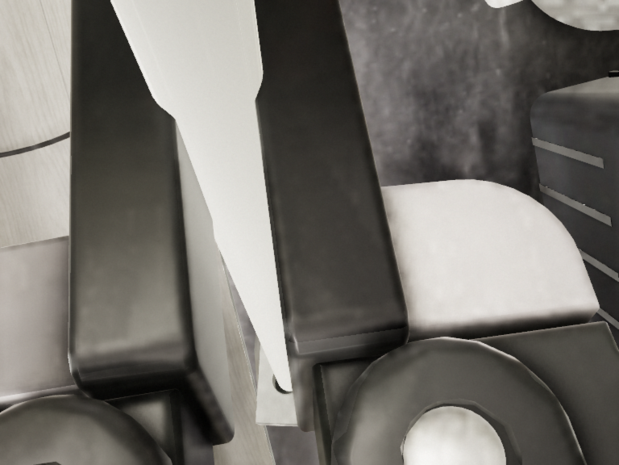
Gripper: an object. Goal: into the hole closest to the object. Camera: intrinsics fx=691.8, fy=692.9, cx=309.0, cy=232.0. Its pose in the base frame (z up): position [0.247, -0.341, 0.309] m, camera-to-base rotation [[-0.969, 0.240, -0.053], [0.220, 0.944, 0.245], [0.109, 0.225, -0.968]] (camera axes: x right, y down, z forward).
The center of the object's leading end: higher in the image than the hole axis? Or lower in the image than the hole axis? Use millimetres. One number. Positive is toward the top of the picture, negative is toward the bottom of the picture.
-1

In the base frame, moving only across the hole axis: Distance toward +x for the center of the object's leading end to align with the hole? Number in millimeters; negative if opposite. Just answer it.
+2

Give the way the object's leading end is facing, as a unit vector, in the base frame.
[0.02, 0.53, -0.85]

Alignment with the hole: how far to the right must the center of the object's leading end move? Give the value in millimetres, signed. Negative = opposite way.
-2

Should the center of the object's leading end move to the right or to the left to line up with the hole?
left

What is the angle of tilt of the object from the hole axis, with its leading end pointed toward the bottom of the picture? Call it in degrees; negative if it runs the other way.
+1

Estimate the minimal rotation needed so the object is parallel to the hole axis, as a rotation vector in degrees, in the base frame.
[-1, 1, 1]

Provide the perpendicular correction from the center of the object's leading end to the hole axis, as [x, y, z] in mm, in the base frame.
[1.6, -1.4, -0.9]

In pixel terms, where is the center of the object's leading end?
(289, 378)

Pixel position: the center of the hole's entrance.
(286, 379)

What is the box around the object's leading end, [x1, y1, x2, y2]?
[277, 366, 301, 391]

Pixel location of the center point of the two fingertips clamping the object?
(212, 19)

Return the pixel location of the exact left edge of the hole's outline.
(272, 379)

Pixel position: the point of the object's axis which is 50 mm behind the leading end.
(283, 356)

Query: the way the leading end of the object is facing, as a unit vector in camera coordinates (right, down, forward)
[0.00, 0.31, 0.95]

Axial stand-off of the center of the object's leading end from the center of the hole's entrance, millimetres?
Unclear when looking along the axis: roughly 7 to 33 mm. A side view would help.

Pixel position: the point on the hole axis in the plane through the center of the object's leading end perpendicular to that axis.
(283, 374)

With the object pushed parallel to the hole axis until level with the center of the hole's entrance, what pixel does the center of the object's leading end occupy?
(291, 383)
